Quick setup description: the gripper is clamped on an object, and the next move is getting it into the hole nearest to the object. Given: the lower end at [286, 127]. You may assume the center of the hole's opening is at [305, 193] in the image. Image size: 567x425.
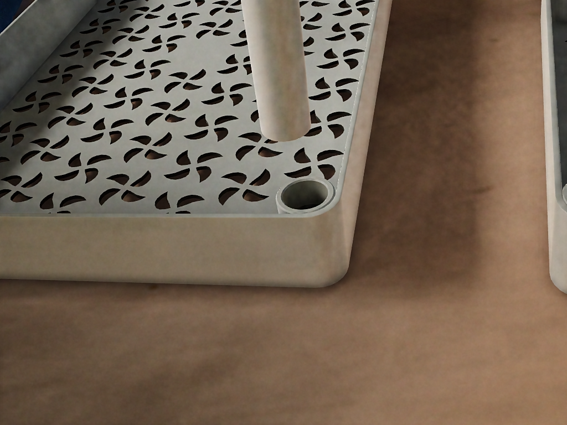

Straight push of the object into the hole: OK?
No. Swing the object's back end 3° left, pivoting on its lower end. Shift the object 1.6 mm right and 3.8 mm to the far side. Then guide it straight in.
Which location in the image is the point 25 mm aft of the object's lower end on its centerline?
[274, 33]
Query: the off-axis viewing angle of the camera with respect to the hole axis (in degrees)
52°
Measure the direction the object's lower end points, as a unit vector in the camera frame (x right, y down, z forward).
[0.11, 0.74, 0.66]
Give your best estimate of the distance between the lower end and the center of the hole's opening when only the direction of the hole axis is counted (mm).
24.2 mm
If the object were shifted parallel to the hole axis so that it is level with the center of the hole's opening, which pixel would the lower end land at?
[300, 203]
